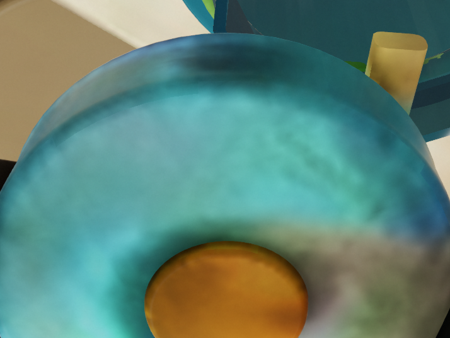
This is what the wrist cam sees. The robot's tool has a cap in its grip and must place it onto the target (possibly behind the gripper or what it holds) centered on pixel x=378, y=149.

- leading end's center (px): x=231, y=226
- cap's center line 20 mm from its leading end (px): x=229, y=315
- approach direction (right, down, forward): [-0.06, -0.63, 0.77]
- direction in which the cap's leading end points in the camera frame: [-0.09, -0.44, 0.89]
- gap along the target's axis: 14.4 mm
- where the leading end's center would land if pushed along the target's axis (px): x=233, y=164
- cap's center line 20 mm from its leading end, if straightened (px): x=227, y=336

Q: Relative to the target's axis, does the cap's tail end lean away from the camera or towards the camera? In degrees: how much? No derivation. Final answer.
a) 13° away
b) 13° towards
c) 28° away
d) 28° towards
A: b

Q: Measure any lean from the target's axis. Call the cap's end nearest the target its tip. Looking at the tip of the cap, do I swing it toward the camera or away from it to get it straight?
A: Toward

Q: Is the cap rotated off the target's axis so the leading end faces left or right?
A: left
